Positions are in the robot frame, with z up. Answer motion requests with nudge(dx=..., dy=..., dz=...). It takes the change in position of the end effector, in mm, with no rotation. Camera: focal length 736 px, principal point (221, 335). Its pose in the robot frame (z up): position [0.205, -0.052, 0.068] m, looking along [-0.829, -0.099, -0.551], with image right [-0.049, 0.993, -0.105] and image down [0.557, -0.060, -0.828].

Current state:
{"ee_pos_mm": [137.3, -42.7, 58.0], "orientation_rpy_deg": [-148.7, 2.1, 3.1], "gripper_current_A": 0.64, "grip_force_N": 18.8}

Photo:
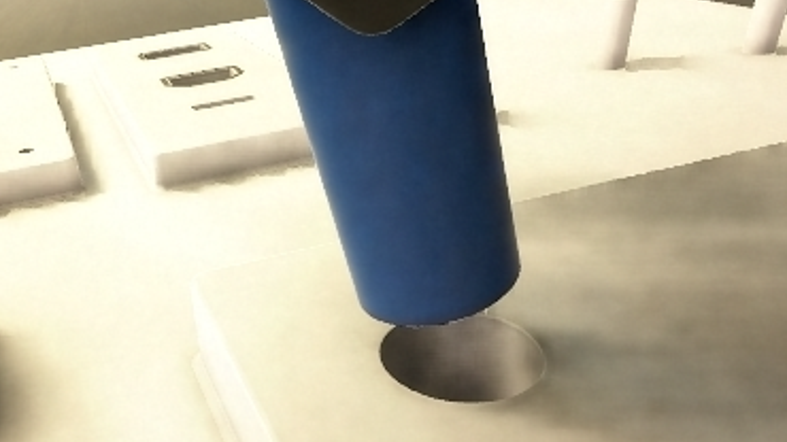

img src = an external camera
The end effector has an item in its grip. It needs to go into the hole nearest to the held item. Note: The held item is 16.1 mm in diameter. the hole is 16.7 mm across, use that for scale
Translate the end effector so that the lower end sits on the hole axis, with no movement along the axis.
nudge(dx=-0.1, dy=3.0, dz=0.0)
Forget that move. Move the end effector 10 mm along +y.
nudge(dx=0.0, dy=10.0, dz=0.0)
